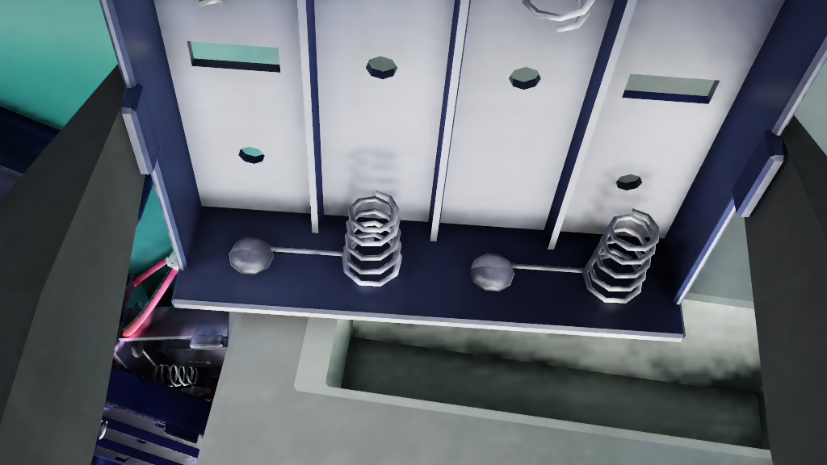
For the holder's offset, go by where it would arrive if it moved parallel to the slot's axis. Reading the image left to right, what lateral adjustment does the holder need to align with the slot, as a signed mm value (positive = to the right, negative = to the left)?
+22.4 mm

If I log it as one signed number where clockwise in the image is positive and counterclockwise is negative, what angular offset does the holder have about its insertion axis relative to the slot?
-4°

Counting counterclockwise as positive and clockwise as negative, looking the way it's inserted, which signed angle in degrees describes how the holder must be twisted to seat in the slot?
-4°
